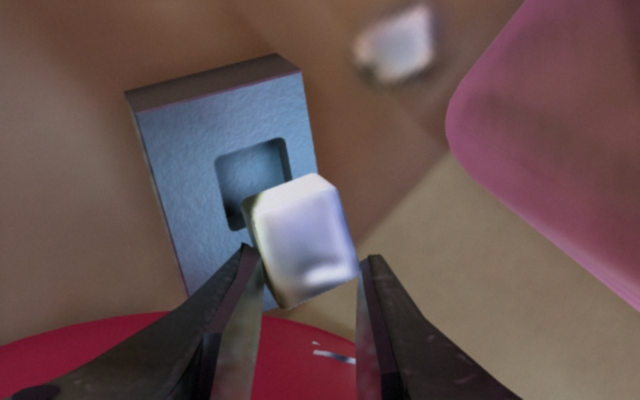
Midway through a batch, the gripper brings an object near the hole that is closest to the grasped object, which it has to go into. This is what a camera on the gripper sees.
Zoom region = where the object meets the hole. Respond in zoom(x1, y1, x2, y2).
zoom(120, 40, 420, 340)
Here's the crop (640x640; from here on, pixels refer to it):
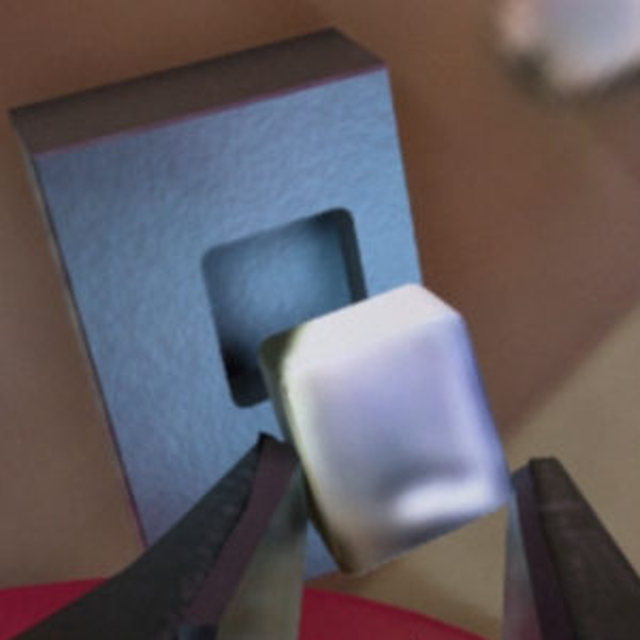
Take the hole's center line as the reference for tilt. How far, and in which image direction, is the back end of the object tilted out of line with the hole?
6° to the left
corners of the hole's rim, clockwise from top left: (195, 249), (350, 204), (380, 364), (234, 411)
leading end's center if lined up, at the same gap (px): (381, 425)
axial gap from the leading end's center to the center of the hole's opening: 33 mm
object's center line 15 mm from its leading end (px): (403, 444)
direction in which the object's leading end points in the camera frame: [-0.26, -0.20, 0.94]
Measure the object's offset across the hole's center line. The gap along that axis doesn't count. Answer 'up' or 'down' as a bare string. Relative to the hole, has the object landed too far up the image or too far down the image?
up
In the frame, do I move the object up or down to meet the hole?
down
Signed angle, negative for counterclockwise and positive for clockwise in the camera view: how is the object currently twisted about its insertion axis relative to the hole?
-3°
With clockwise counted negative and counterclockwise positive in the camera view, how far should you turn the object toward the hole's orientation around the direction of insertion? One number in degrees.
-3°
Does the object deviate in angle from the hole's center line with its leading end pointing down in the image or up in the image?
down
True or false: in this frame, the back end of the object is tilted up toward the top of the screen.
True
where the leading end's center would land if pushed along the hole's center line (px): (279, 292)
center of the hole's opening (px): (291, 309)
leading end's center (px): (368, 406)
